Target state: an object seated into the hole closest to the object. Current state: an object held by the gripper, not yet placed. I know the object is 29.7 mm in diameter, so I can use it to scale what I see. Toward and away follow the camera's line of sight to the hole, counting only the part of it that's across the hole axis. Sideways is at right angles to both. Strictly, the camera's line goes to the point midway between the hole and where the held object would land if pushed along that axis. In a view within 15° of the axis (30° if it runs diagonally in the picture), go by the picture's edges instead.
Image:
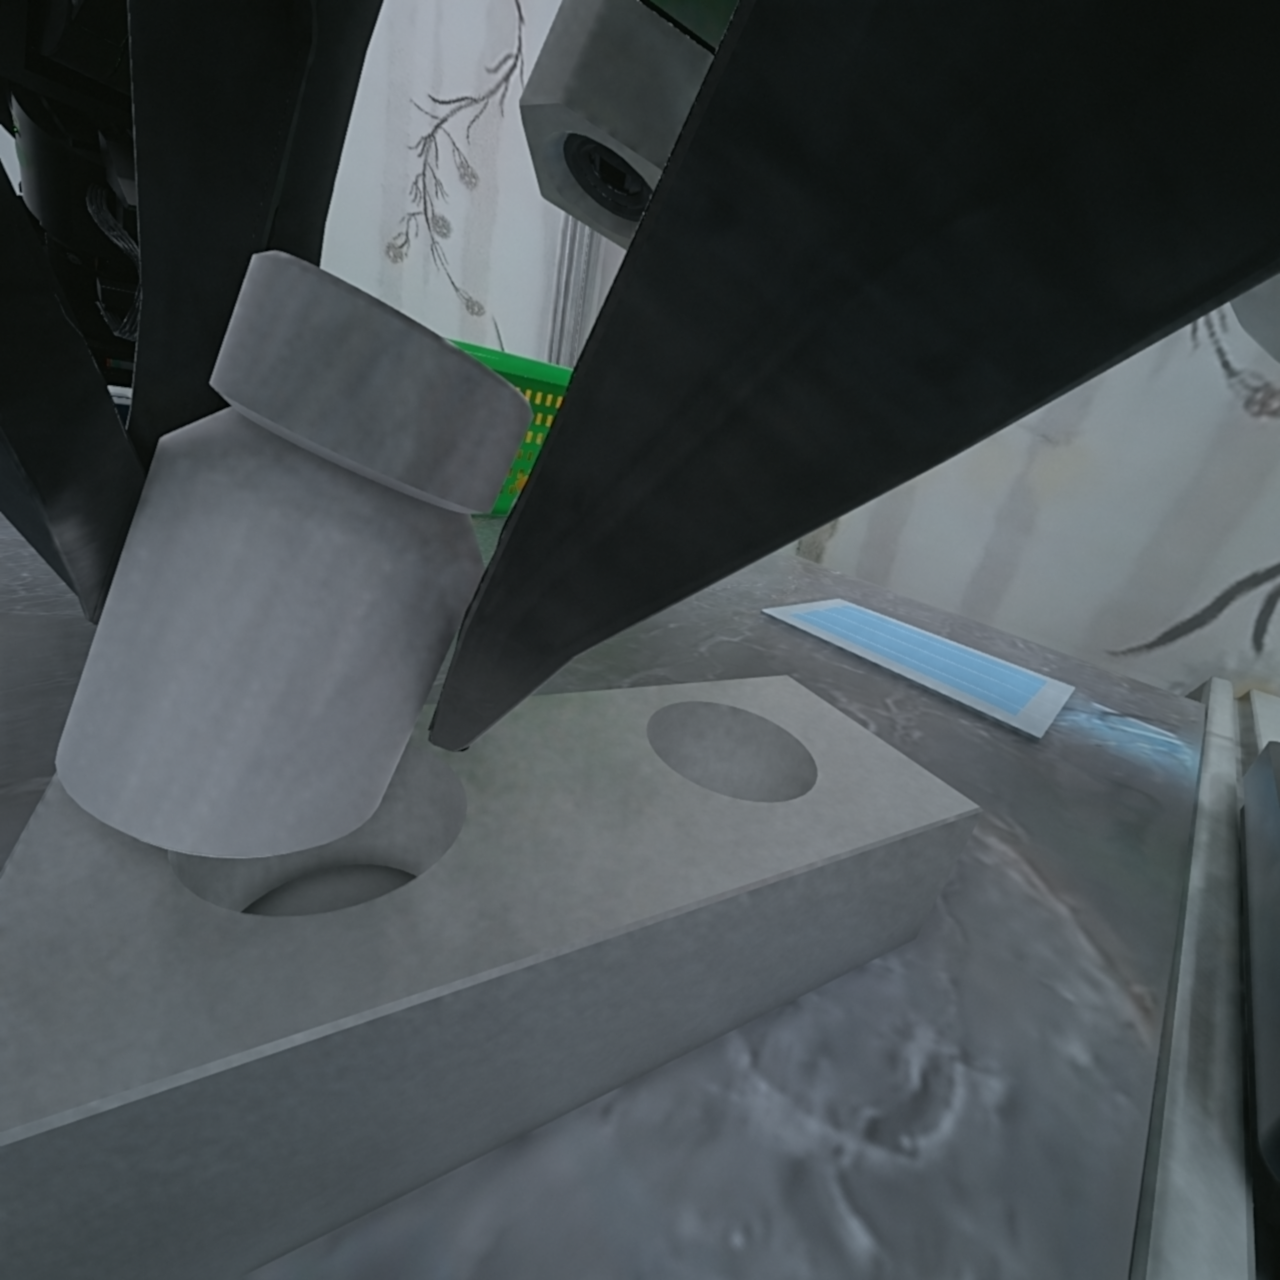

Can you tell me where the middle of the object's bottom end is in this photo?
[239, 777]

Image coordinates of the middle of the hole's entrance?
[334, 808]

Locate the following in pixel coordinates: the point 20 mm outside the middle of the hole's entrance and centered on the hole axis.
[332, 667]

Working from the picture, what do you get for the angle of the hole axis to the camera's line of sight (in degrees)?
51°

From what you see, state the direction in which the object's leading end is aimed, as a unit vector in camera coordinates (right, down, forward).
[-0.45, 0.88, 0.16]

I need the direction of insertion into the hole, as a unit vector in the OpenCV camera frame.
[-0.19, 0.91, 0.37]

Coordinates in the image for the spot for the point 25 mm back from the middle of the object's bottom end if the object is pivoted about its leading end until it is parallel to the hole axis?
[220, 563]

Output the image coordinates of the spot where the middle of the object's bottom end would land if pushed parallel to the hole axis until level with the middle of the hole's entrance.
[243, 826]

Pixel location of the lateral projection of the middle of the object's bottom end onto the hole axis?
[333, 762]

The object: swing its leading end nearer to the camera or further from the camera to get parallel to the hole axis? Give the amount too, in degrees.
Further, 1°

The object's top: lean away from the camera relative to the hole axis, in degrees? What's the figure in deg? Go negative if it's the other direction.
1

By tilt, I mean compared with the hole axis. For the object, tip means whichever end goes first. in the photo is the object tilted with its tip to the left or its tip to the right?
left

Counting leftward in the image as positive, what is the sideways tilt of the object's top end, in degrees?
-19°

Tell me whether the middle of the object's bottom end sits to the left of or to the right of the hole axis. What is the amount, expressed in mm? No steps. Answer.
Left, 9 mm

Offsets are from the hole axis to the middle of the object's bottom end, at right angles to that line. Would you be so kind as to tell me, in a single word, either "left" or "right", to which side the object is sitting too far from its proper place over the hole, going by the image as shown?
left

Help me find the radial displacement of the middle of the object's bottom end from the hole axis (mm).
9 mm
